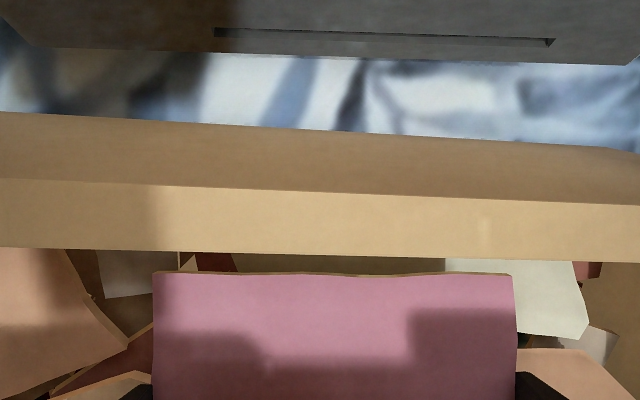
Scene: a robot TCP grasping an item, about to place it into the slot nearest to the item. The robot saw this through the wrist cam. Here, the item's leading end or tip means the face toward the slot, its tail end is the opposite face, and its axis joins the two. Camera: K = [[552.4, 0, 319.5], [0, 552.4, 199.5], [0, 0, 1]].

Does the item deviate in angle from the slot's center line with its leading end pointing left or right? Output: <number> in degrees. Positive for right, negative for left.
-1

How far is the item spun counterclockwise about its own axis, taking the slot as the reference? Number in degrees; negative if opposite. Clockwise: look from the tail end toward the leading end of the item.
3

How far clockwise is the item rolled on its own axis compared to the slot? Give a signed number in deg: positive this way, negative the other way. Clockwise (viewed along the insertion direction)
-3

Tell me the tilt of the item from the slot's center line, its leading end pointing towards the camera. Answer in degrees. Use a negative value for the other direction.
14

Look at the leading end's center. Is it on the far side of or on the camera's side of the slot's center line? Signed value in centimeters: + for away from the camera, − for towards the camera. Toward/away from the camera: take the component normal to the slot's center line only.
0.15
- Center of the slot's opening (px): (382, 37)
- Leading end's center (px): (330, 271)
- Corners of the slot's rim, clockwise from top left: (210, 27), (556, 38), (548, 47), (213, 37)
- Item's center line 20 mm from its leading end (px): (331, 374)
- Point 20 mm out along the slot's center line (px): (382, 129)
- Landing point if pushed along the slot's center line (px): (335, 41)
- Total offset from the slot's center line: 0.99 cm
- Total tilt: 14°
